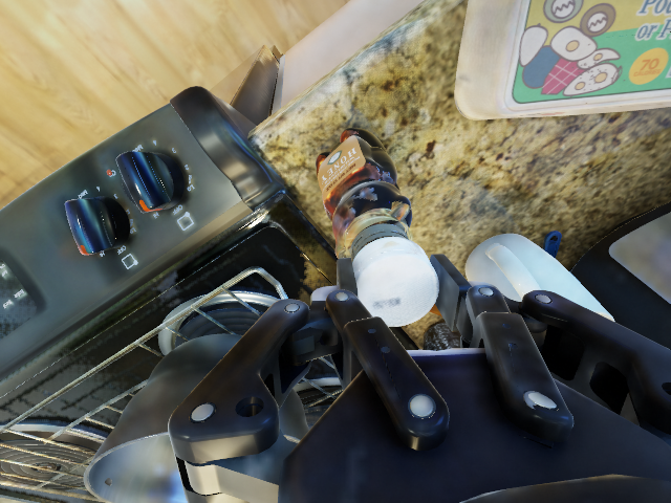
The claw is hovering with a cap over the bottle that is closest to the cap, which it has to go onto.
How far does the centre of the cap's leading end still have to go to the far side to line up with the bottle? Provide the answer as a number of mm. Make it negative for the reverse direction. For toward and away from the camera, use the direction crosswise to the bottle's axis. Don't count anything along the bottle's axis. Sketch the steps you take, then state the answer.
Leading end at (389, 273), bottle at (383, 260)
Gap along the axis ≈ 14.4 mm
Pushed straight on, it lands at (383, 256)
Its miss has a component of 4.0 px to the near side
Scale that way ≈ 1.37 px/mm
Offset = 4.0 / 1.37 = 2.9 mm
So: +2.9
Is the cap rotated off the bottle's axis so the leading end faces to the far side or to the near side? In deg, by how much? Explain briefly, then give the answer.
Leading end at (389, 273)
10 mm back along its center line: (393, 283)
If it were straight, that would be at (394, 286)
The difference has a component of 3.4 px to the near side
At about 1.44 px/mm, that's 3.4 / 1.44 = 2.4 mm
Its tail end leans asin(2.4 / 10) = 14° that way, so its leading end points to the far side
So: 14° to the far side
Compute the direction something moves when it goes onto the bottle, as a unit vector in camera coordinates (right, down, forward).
[-0.11, -0.61, 0.79]
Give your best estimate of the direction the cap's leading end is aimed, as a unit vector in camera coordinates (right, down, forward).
[-0.03, -0.42, 0.91]
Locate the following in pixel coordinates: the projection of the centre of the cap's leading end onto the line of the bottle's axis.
(389, 277)
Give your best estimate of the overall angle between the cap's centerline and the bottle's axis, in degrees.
14
